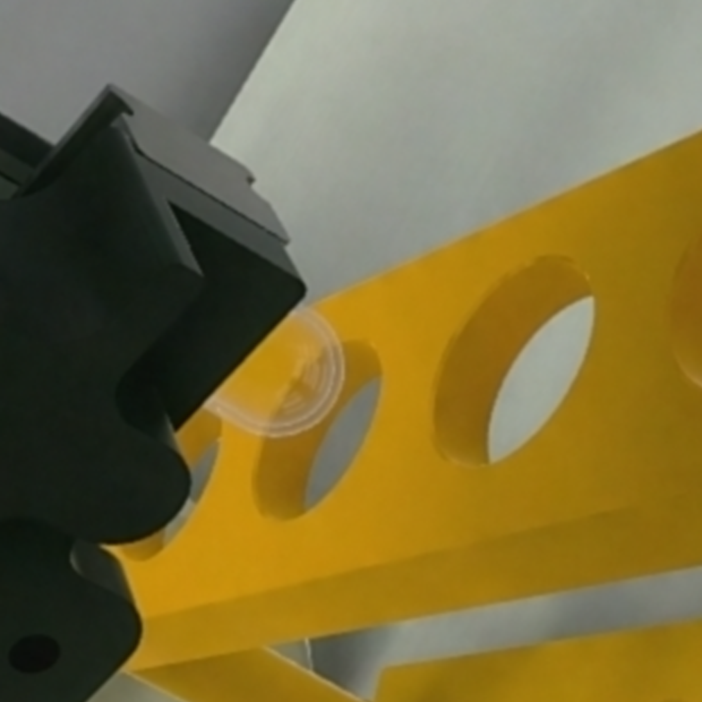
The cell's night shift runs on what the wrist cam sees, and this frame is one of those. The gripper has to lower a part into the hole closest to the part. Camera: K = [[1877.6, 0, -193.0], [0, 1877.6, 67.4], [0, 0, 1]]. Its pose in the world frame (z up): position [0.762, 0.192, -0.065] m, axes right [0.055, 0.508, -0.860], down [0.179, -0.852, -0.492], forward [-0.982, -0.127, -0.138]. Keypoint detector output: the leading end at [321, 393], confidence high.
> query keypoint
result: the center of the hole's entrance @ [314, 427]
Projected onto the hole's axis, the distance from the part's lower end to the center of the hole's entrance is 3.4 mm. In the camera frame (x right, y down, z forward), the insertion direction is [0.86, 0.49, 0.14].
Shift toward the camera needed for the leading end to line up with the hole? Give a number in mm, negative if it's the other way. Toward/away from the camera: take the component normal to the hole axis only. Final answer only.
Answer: -4.6
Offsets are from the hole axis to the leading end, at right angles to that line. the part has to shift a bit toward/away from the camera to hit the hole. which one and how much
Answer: away, 4.6 mm
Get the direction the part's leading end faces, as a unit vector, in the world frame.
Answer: [-0.21, -0.03, -0.98]
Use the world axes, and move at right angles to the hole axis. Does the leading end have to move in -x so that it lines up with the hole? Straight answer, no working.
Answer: yes
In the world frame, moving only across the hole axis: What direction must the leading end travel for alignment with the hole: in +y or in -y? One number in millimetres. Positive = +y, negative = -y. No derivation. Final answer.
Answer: -4.3
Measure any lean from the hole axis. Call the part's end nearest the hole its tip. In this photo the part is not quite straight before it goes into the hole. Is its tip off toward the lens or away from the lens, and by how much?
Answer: Away from the lens, 12°
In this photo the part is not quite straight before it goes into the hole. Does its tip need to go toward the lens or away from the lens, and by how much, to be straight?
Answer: Toward the lens, 12°
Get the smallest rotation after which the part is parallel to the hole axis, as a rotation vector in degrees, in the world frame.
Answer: [2, -12, 0]
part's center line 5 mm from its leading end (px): [288, 374]
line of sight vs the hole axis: 64°
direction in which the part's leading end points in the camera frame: [0.81, 0.47, 0.34]
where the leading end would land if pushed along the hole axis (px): [347, 408]
